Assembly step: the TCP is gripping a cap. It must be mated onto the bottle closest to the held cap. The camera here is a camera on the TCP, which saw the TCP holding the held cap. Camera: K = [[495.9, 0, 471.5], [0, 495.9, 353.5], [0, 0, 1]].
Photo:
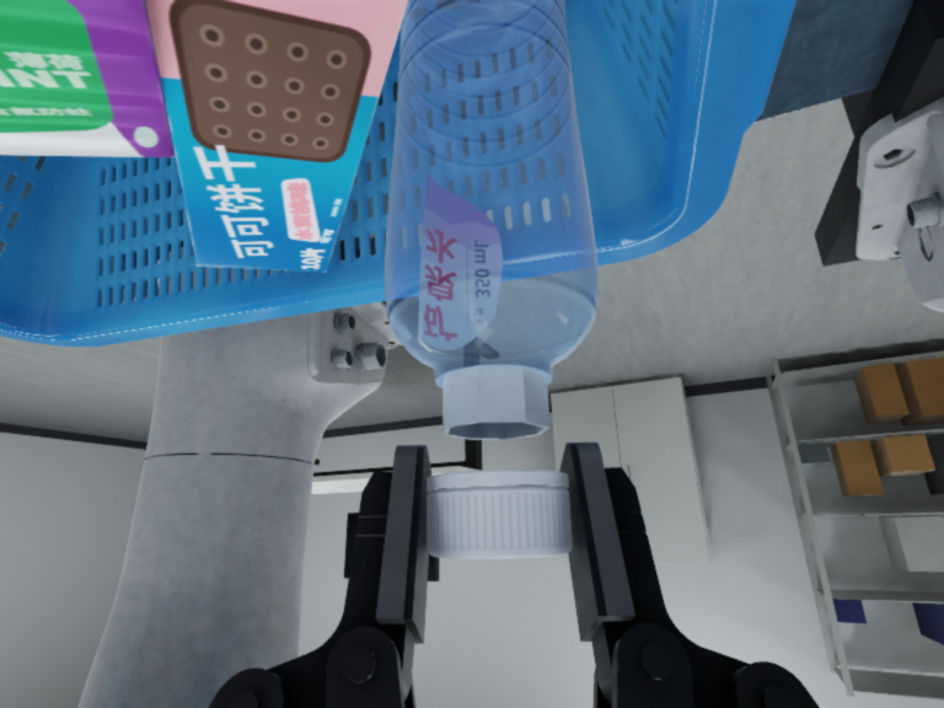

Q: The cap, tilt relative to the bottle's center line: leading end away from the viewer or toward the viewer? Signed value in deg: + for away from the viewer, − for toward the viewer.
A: 0
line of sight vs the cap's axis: 85°
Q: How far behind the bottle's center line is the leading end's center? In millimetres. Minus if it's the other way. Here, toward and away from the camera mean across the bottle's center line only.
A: -4
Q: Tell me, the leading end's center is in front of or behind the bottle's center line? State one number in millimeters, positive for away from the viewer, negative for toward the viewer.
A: -4
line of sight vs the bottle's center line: 80°
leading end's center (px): [496, 476]
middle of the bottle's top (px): [495, 431]
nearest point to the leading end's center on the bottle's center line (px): [496, 478]
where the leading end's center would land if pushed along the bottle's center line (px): [495, 428]
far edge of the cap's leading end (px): [496, 482]
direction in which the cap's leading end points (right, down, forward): [-0.02, -0.95, 0.32]
